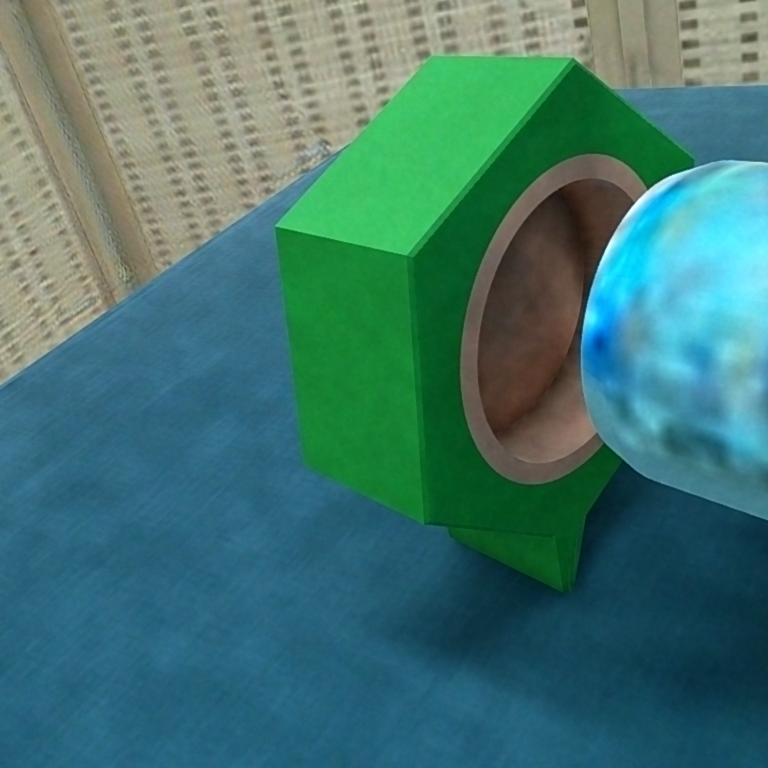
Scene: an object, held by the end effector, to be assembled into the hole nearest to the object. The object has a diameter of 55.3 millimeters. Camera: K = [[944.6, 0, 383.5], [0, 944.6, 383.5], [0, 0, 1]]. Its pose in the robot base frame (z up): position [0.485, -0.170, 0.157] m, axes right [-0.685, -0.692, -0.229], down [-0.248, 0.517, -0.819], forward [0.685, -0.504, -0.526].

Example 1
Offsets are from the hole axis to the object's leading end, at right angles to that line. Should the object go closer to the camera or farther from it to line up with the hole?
Farther

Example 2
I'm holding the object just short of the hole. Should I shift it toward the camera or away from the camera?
I should shift it away from the camera.

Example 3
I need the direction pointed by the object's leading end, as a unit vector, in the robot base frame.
[1.00, -0.02, -0.03]

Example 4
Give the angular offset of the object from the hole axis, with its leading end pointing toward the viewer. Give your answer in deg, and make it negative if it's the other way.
-1.8

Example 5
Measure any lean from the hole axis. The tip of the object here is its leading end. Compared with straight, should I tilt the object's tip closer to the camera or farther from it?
Closer to the camera.

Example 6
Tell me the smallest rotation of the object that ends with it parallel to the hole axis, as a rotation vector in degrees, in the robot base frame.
[0, -2, 1]

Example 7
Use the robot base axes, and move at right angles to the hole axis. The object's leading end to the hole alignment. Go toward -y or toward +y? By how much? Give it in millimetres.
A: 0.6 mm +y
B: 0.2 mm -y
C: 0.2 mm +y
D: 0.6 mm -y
A

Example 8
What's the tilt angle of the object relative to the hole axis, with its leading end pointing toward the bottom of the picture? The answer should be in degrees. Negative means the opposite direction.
+0.9

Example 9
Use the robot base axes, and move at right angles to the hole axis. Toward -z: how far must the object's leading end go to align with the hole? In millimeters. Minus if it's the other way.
+5.9

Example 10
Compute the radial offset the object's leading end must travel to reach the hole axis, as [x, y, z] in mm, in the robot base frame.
[0.0, 0.6, -5.9]

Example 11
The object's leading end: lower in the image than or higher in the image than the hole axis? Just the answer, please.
higher

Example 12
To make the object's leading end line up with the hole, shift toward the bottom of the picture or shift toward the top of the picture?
down

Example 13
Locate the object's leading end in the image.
(667, 318)

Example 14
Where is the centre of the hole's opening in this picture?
(573, 325)

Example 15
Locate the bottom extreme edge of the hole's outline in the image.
(537, 463)

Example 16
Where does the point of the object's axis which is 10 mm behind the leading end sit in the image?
(719, 329)

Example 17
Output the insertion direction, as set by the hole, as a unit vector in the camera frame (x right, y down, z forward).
[-0.68, -0.25, 0.69]

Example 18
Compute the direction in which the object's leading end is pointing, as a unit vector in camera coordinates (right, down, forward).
[-0.67, -0.23, 0.71]

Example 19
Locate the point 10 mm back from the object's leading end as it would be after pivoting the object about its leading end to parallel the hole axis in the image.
(720, 330)

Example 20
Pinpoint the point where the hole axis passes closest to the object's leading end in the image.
(668, 348)

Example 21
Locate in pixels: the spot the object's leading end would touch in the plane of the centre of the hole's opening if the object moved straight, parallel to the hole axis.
(571, 297)
